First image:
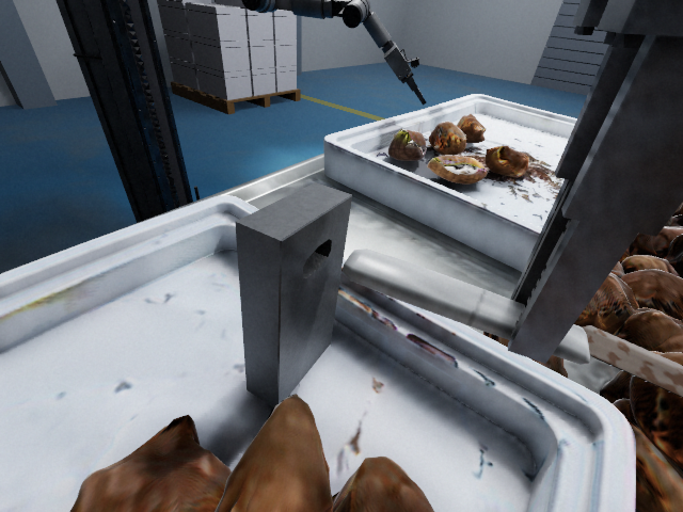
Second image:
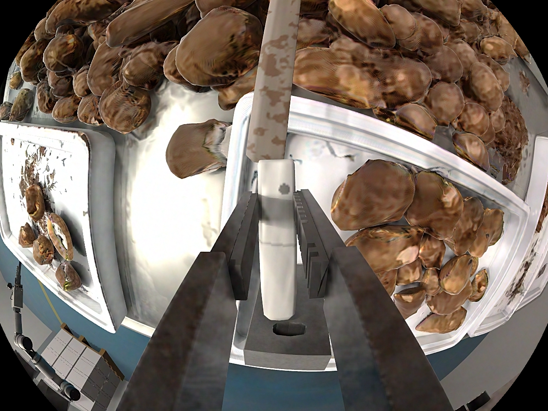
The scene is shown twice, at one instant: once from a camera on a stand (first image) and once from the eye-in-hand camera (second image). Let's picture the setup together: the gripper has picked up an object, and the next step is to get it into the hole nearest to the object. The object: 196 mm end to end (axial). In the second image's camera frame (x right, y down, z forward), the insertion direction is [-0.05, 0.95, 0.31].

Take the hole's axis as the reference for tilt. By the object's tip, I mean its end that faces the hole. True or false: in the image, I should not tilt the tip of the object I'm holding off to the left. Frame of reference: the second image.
False
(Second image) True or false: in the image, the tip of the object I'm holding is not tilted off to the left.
True
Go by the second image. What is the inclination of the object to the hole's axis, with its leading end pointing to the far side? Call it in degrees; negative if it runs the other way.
0
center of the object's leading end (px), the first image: (347, 259)
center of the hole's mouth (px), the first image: (317, 258)
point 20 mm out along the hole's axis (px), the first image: (357, 275)
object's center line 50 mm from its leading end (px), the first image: (457, 300)
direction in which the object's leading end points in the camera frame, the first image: [-0.90, -0.33, 0.29]
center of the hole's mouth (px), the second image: (289, 328)
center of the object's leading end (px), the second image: (279, 318)
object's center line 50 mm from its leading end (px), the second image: (278, 253)
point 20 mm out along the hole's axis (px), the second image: (293, 309)
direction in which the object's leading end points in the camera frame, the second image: [0.02, 0.95, 0.30]
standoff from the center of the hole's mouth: 10.6 mm
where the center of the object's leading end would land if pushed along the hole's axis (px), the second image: (278, 327)
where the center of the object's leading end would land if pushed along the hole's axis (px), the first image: (327, 251)
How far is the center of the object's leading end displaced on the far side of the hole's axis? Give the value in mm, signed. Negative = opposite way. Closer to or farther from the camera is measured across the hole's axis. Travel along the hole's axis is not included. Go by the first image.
6.4
